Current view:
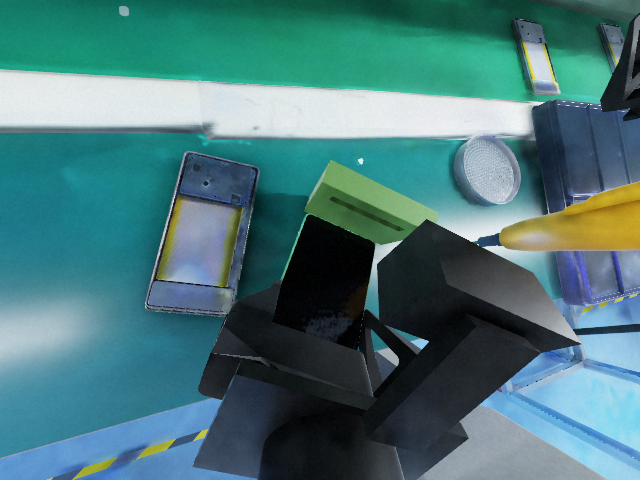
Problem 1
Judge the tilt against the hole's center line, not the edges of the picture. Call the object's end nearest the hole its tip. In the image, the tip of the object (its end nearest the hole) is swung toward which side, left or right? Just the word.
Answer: left
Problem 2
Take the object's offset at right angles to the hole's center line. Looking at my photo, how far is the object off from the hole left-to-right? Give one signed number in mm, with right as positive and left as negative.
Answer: -20.5 mm
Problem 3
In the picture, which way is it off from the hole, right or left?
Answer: left
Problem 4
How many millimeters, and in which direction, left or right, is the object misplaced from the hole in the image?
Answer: 20.5 mm, left
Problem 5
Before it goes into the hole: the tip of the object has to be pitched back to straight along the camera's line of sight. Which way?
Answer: Toward the lens
